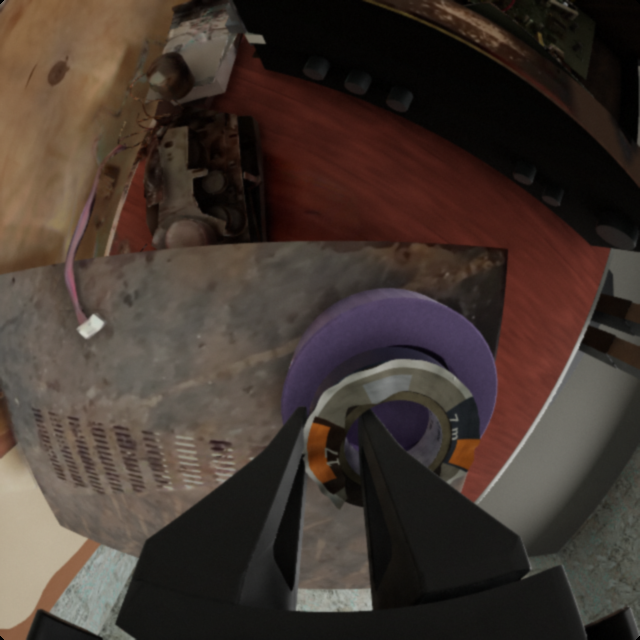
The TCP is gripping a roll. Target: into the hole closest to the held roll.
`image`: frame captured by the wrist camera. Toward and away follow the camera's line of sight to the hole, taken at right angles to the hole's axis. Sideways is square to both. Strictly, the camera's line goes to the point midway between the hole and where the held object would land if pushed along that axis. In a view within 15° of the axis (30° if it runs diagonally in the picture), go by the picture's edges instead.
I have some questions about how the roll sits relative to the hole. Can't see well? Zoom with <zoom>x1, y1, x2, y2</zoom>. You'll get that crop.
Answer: <zoom>270, 210, 580, 520</zoom>
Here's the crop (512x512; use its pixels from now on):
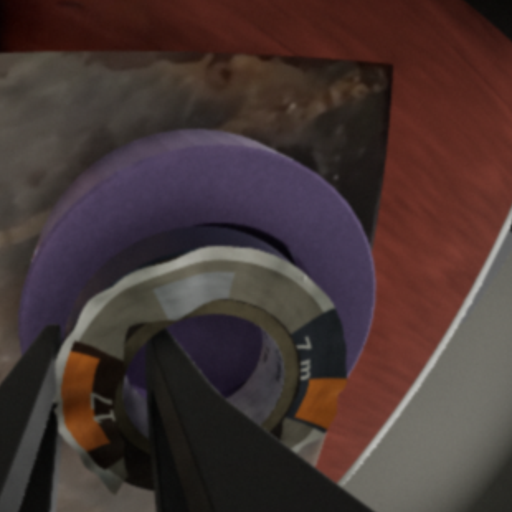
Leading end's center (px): [193, 350]
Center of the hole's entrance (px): [208, 333]
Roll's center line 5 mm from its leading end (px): [196, 360]
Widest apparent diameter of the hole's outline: 231 px
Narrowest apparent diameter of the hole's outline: 193 px
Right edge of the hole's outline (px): [314, 290]
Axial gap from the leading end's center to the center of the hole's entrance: 16 mm
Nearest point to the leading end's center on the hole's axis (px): [220, 365]
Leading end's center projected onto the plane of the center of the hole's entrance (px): [183, 319]

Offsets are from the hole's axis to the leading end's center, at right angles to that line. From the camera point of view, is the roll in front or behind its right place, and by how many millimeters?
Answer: In front, 7 mm

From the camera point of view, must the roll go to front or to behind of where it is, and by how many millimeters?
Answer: To behind, 7 mm

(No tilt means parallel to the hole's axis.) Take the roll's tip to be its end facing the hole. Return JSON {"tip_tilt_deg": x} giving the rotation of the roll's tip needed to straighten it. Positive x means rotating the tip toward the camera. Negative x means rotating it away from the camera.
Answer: {"tip_tilt_deg": 4}
